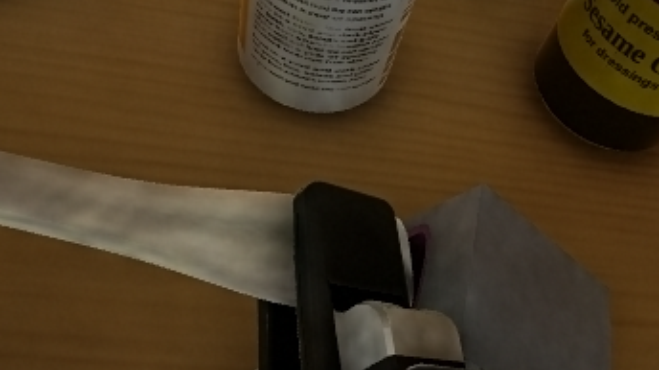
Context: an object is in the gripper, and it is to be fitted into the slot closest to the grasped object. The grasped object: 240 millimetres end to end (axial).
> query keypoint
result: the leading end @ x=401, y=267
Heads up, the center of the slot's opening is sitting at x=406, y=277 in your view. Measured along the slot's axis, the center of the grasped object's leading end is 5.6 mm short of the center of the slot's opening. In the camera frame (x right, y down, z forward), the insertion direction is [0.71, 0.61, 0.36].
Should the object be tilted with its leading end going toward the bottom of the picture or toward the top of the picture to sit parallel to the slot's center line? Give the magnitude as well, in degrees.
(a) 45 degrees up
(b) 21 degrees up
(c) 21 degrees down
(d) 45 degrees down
c

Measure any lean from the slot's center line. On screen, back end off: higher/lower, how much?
Lower, 21°
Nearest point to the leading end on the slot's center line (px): x=388, y=264

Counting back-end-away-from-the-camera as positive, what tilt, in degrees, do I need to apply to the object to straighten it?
11 degrees

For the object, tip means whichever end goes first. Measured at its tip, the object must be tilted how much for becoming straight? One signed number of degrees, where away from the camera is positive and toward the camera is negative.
-11°
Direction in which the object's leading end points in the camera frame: [0.78, 0.26, 0.56]
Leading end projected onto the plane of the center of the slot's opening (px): x=420, y=280

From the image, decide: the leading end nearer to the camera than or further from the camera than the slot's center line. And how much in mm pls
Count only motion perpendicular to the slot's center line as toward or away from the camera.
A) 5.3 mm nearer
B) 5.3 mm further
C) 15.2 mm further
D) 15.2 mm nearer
A

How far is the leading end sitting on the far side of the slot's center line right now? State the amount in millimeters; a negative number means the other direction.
-5.3
